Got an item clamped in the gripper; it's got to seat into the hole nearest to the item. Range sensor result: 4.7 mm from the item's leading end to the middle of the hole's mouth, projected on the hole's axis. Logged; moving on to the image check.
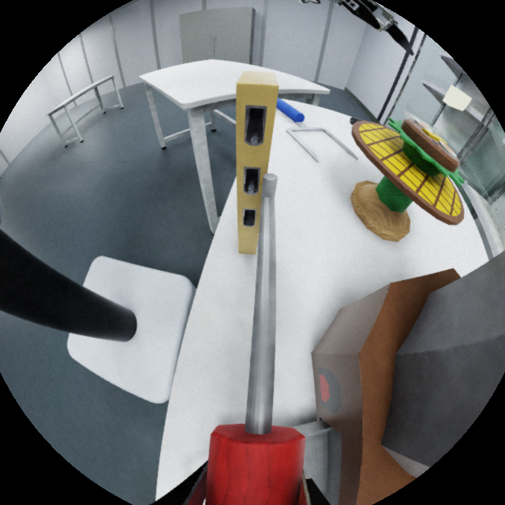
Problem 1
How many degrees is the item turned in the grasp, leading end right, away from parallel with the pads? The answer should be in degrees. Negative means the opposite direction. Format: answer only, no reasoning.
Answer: 0

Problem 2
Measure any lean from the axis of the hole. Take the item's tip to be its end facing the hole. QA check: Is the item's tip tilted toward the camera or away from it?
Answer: The tip is tilted 12° away from the camera.

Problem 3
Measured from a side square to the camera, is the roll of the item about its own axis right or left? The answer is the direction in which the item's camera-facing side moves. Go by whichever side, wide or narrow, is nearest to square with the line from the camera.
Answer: Right

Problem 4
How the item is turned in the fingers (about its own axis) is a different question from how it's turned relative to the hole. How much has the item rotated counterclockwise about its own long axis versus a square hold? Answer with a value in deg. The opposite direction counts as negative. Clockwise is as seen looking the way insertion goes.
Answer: -7
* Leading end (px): (268, 187)
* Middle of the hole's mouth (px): (251, 181)
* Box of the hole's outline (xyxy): [244, 168, 259, 193]
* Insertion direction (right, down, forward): [0.05, -0.89, 0.46]
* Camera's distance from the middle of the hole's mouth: 10.8 cm
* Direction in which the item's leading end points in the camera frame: [0.07, -0.77, 0.64]
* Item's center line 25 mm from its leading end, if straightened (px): (269, 225)
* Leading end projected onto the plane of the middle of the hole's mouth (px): (268, 181)
